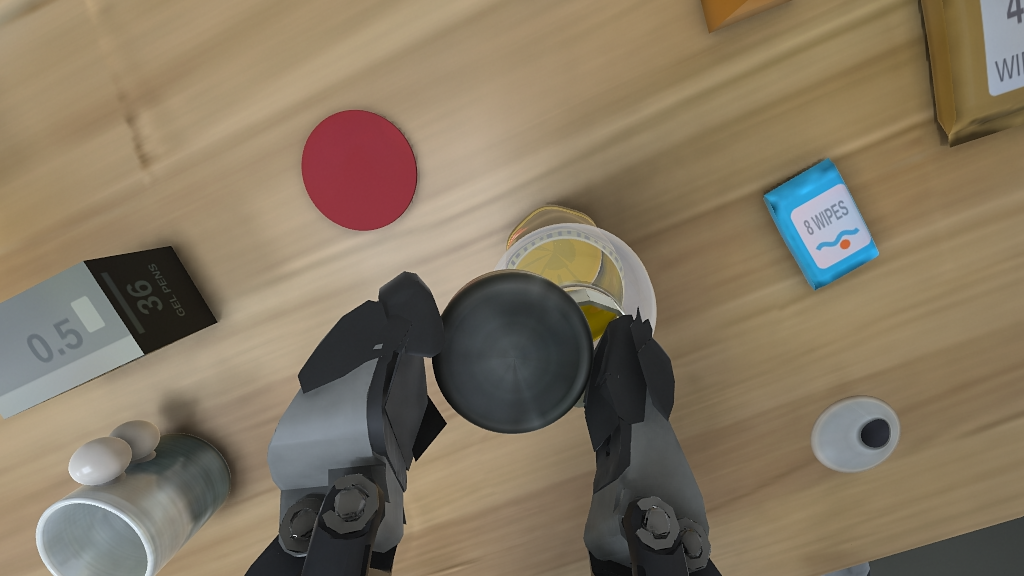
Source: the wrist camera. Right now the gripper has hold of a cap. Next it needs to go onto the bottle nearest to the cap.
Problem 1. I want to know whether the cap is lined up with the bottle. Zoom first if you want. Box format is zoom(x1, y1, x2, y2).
zoom(330, 90, 720, 480)
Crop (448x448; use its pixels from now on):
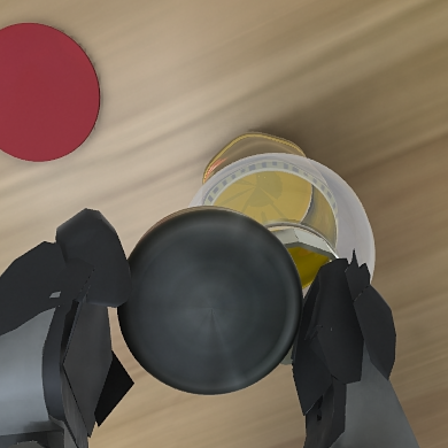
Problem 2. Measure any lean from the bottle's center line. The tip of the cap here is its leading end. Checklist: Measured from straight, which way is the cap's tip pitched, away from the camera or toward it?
The tip is pitched 7.6° away from the camera.
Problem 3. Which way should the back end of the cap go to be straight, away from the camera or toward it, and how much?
Away from the camera, 7.6 degrees.
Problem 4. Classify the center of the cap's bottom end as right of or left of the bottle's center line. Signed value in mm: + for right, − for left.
-21.4
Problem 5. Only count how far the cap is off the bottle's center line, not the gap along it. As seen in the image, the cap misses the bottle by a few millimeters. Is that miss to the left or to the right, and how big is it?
To the left, 21.4 mm
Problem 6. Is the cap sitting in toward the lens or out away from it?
in
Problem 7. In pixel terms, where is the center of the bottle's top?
[291, 305]
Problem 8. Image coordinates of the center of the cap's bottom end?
[207, 288]
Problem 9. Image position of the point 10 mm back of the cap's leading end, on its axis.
[209, 297]
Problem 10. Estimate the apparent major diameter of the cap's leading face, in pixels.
167
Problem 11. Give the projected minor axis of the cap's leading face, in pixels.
163
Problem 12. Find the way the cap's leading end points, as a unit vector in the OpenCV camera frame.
[-0.05, -0.09, 1.00]
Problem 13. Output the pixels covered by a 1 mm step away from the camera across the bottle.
3.5
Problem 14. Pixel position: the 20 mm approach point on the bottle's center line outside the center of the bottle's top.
[300, 337]
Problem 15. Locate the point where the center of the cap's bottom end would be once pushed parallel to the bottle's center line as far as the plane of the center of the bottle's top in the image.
[209, 274]
